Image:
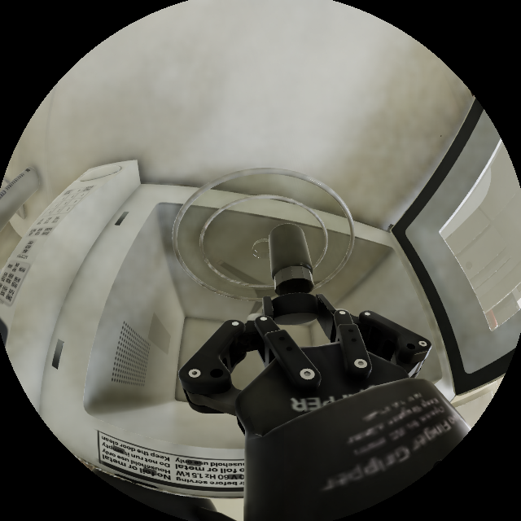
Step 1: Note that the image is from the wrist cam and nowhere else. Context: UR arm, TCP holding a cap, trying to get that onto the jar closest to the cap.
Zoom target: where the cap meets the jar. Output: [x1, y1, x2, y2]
[240, 230, 340, 330]
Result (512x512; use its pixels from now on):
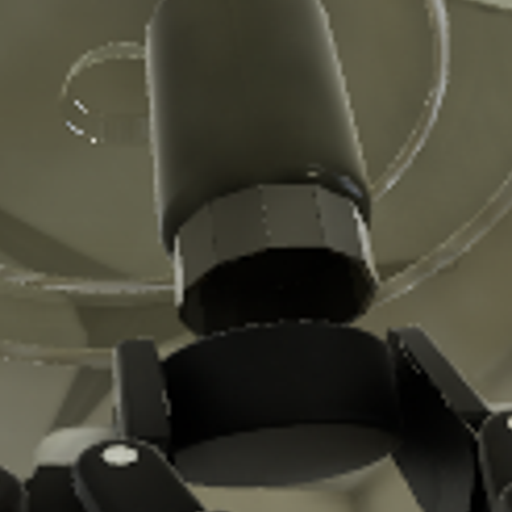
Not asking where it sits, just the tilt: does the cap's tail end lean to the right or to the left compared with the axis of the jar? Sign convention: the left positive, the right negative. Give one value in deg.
1.4
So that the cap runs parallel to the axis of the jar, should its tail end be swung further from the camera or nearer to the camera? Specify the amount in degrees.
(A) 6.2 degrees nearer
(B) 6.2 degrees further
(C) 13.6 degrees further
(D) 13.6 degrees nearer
A
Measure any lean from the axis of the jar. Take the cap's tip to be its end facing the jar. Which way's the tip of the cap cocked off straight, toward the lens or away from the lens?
Toward
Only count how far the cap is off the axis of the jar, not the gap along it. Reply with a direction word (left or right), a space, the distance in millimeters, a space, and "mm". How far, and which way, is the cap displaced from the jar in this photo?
left 2.9 mm
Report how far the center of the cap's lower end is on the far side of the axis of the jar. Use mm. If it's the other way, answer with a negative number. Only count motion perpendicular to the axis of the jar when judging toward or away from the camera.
0.6
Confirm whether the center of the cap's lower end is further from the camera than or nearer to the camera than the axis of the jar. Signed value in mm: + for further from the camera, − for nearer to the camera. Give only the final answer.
0.6
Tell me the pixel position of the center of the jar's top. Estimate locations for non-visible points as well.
(278, 303)
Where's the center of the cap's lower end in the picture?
(271, 366)
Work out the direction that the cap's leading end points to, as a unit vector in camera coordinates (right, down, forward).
[-0.02, -0.83, 0.55]
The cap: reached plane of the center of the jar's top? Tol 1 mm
no
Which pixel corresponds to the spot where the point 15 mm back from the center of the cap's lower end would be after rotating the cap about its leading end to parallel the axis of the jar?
(280, 445)
